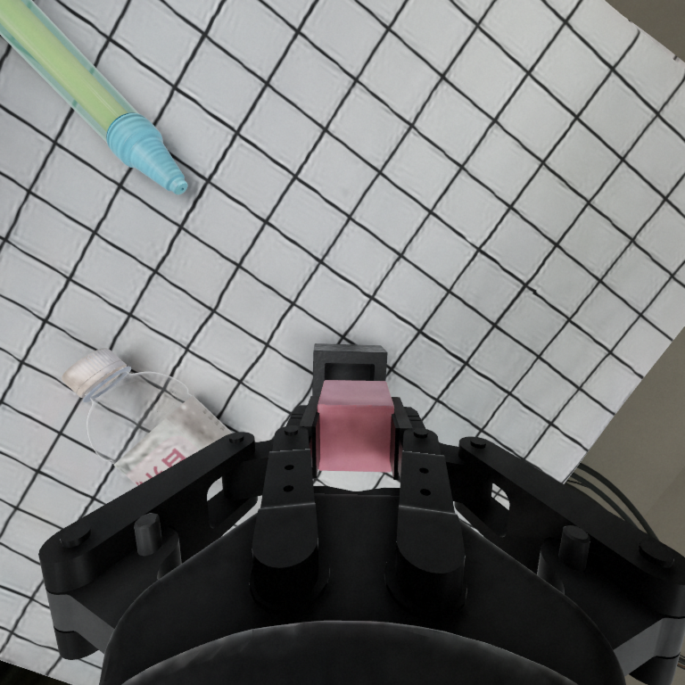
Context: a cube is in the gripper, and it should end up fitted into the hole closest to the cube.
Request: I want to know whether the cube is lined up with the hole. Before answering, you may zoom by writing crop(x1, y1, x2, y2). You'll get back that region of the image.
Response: crop(280, 330, 430, 480)
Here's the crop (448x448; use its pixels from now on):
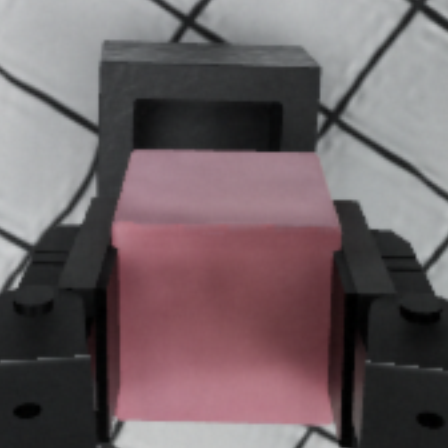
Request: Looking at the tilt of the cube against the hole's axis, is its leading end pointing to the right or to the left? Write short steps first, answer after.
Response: Leading end at (223, 234)
30 mm back along its center line: (224, 318)
If it were straight, that would be at (243, 312)
The difference has a component of 19.5 px to the left
At about 6.78 px/mm, that's 19.5 / 6.78 = 2.9 mm
Its tail end leans asin(2.9 / 30) = 6° that way, so its leading end points to the right
Answer: right
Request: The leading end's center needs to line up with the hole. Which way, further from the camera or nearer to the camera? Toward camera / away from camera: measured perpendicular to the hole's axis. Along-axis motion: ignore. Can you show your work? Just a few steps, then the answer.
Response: Leading end at (223, 234), hole at (205, 170)
Gap along the axis ≈ 59.6 mm
Pushed straight in, it lands at (199, 139)
Its miss has a component of 31.8 px nearer to the camera
Scale that way ≈ 3.98 px/mm
Offset = 31.8 / 3.98 = 8.0 mm
Answer: further
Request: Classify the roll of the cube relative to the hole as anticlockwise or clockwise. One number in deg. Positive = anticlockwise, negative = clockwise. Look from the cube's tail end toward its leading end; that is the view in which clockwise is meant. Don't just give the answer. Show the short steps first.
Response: Across its leading end, its midline runs from (131, 232) to (316, 236)
Matched to the hole, that would run from (131, 229) to (315, 239)
So it's rolled about 2° anticlockwise
Answer: 2
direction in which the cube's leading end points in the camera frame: [0.03, -0.21, 0.98]
